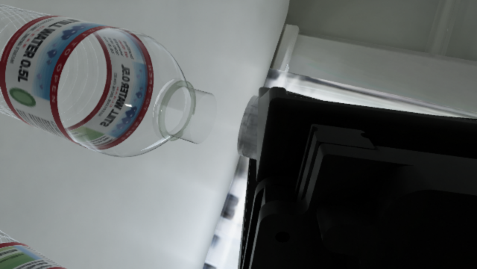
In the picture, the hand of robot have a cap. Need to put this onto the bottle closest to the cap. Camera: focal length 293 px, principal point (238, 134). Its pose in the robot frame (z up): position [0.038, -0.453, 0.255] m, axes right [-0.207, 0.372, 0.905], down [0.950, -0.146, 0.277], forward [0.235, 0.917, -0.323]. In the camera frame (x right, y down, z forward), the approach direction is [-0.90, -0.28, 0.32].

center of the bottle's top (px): (180, 111)
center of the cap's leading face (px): (247, 125)
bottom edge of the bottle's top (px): (171, 141)
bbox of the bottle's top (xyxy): [160, 80, 196, 141]
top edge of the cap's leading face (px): (255, 95)
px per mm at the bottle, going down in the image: 2.1
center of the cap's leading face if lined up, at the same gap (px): (242, 130)
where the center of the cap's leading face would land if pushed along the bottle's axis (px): (187, 107)

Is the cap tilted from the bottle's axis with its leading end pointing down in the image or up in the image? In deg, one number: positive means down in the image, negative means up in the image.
2

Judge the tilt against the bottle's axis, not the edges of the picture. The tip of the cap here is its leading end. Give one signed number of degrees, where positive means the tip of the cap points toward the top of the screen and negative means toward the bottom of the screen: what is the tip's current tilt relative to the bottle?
-2

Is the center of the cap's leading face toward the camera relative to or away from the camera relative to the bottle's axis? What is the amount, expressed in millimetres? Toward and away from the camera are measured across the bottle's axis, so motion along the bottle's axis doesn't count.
away, 5.8 mm

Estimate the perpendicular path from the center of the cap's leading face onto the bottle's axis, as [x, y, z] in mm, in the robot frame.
[1.4, -6.3, 0.0]

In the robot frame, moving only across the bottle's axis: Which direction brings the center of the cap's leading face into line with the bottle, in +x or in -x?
+x

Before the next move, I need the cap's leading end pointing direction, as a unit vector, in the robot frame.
[0.01, -0.09, -1.00]

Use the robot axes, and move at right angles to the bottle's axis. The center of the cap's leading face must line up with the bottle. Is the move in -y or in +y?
-y

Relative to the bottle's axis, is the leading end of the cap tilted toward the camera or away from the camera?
toward

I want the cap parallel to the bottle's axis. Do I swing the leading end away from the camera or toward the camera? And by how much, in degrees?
away, 5 degrees
